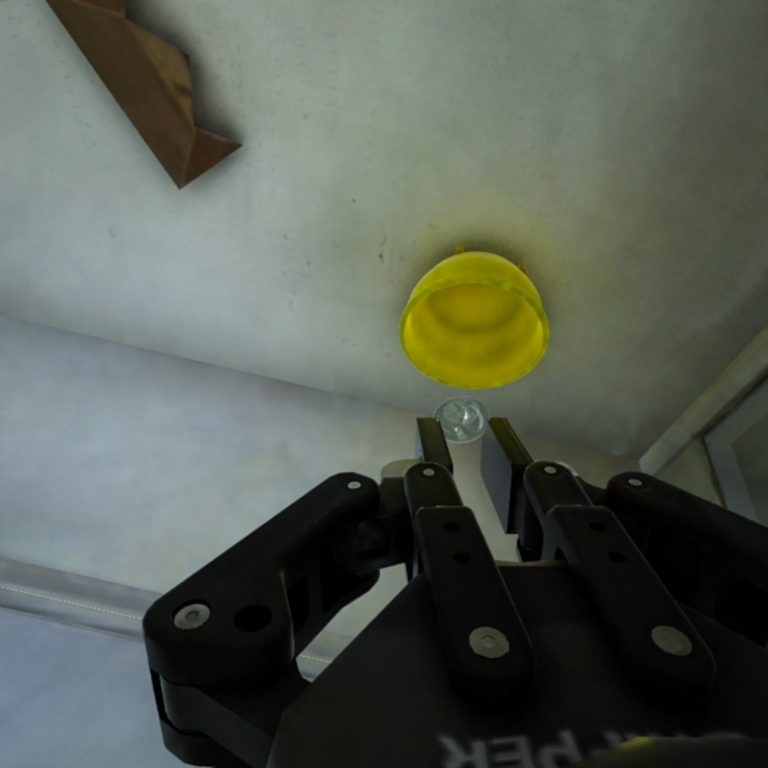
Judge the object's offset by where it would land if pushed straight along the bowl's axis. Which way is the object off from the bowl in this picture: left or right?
left

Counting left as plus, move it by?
-1.7 mm

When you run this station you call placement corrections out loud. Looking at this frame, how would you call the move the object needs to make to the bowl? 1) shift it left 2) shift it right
2

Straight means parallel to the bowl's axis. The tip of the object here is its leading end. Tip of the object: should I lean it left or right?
Right.

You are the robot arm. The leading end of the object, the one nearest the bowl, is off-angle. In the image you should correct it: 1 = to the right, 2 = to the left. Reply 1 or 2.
1

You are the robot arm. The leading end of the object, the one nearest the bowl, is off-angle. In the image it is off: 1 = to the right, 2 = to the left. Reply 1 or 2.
2

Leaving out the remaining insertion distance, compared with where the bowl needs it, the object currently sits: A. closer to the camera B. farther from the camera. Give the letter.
A

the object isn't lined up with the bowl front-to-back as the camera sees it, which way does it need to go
back, away from the camera

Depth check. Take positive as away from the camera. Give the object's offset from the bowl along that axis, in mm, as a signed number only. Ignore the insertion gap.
-5.5
